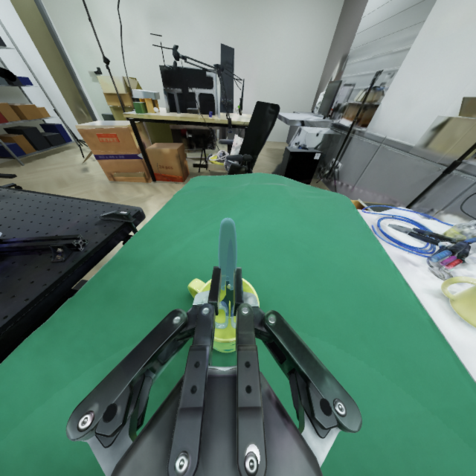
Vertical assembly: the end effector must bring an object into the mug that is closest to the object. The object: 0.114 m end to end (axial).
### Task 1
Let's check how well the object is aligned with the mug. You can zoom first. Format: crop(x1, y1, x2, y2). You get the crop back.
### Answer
crop(160, 220, 290, 350)
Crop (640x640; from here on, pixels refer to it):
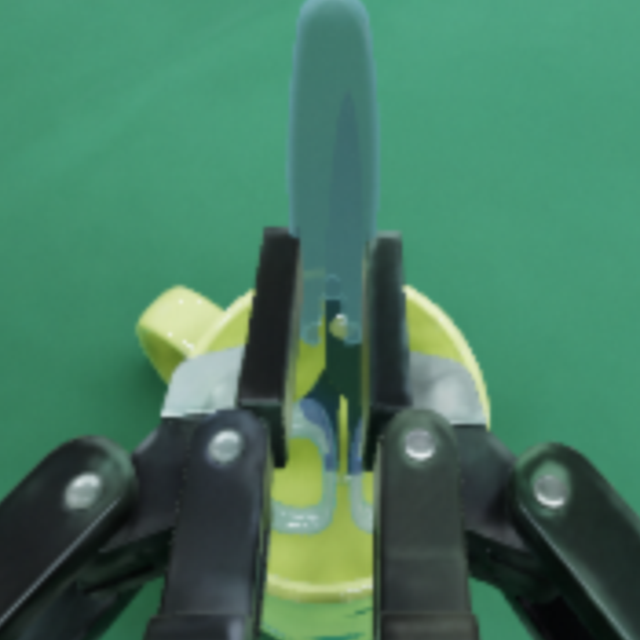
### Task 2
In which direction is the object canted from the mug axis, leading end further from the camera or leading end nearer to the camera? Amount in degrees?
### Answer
4° further
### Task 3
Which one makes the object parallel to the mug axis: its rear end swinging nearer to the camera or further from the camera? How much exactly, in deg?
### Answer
4° further
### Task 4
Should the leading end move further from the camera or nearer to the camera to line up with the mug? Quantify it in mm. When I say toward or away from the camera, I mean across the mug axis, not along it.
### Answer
8.1 mm nearer
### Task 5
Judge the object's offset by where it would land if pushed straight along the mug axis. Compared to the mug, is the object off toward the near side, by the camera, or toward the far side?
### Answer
Toward the far side, 8.1 mm.
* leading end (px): (332, 333)
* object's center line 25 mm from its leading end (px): (332, 290)
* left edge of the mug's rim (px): (179, 415)
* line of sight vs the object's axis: 21°
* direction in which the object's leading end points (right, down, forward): [-0.06, 0.65, 0.76]
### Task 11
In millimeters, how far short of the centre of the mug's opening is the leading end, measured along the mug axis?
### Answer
Unclear from this far: probably 18 to 40 mm. A closer look would settle it.
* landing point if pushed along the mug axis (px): (333, 376)
